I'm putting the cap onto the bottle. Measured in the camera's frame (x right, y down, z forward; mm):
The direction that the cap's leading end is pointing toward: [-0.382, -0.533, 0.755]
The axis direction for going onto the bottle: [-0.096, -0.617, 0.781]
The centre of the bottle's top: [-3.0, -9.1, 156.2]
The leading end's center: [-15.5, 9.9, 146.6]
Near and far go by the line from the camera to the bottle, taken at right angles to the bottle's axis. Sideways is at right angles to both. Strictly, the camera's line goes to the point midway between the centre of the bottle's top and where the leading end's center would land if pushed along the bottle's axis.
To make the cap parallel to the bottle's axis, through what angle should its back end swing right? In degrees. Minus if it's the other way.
-17
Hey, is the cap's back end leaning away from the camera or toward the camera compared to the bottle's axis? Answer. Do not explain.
Toward
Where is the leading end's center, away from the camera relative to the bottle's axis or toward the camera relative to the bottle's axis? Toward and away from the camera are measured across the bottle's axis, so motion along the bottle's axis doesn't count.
Away
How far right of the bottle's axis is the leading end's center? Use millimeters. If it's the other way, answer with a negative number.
-14.5
